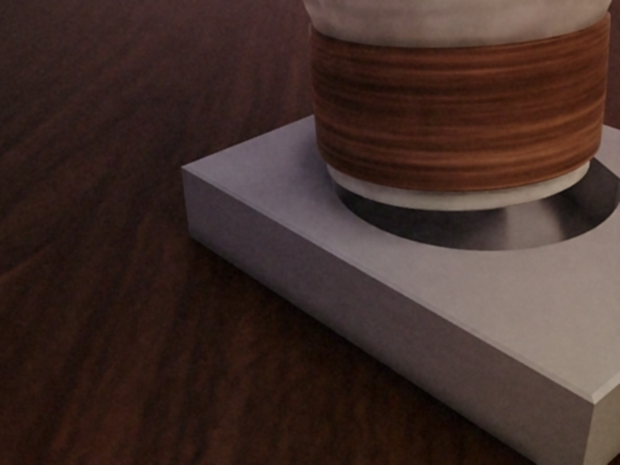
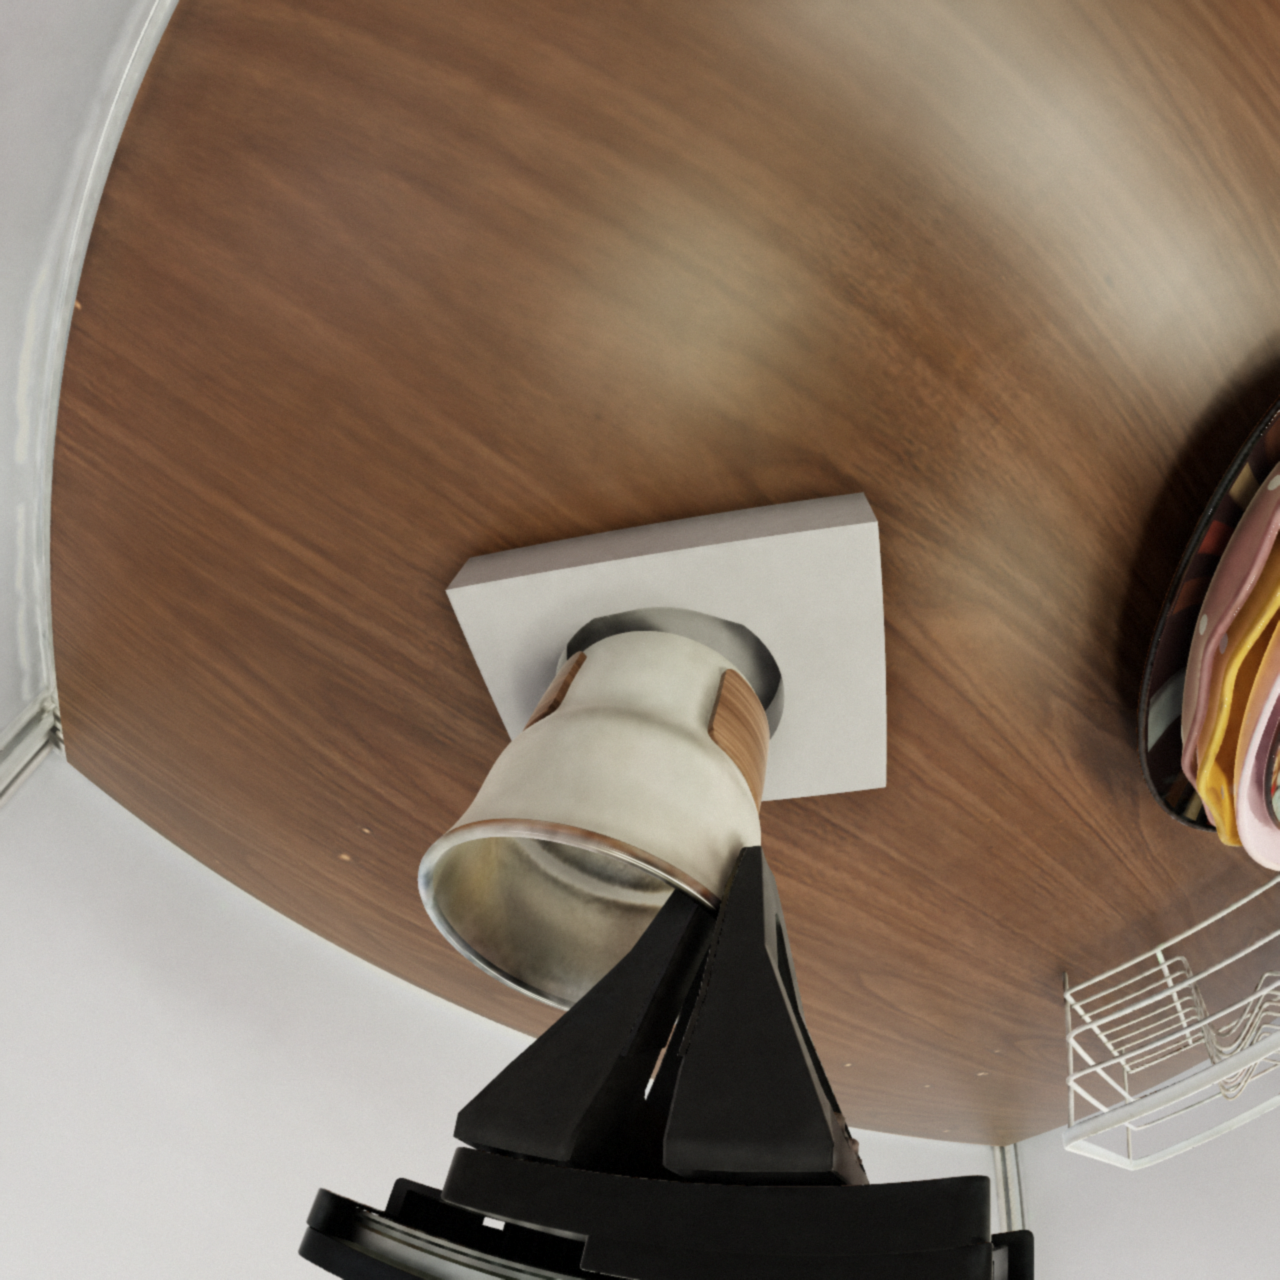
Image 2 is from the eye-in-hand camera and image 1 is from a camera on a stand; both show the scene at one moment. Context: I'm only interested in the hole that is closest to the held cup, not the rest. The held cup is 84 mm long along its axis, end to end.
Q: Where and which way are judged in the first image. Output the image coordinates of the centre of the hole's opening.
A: (473, 174)
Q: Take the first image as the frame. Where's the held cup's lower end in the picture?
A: (455, 161)
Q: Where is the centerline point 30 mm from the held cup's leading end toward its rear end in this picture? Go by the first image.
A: (455, 43)
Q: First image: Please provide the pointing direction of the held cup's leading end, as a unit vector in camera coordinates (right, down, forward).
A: [0.07, 0.90, 0.42]
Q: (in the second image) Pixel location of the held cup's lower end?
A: (660, 718)
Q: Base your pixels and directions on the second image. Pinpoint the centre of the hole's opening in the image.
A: (668, 700)
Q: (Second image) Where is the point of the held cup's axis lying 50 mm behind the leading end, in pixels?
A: (617, 837)
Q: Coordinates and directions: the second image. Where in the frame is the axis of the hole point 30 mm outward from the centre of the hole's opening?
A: (658, 768)
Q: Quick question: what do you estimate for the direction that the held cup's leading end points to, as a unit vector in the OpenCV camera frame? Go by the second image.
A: [0.24, -0.52, 0.82]
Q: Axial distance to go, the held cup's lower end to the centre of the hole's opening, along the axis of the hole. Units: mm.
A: 4 mm
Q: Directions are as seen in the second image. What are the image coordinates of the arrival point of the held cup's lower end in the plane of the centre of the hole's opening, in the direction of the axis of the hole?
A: (661, 710)
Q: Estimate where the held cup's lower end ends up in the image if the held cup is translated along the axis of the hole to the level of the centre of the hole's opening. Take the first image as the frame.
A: (454, 175)
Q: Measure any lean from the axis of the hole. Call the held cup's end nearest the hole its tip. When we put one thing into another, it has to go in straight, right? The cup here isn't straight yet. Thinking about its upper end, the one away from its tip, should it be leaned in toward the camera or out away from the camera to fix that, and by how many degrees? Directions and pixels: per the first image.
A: In toward the camera, 6.2 degrees.
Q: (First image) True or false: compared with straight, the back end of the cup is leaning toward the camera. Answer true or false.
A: false
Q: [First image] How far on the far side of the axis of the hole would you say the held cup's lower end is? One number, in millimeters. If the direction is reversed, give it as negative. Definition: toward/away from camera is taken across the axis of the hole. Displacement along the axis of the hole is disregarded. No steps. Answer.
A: -1
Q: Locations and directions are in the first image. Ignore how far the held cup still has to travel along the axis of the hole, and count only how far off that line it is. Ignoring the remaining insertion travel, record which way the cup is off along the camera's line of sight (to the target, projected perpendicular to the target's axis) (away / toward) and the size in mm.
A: Toward, 1 mm
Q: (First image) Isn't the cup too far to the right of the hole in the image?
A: No
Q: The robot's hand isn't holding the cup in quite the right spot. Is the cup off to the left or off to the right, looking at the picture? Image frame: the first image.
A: It's off to the left.
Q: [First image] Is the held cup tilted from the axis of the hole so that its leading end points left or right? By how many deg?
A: right, 3.2 degrees
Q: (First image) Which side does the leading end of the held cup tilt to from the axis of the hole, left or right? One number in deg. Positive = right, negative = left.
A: 3.2
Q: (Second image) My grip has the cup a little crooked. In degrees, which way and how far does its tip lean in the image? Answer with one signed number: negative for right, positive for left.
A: -7.0°
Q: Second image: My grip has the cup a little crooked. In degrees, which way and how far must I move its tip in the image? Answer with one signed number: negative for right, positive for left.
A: 7.0°
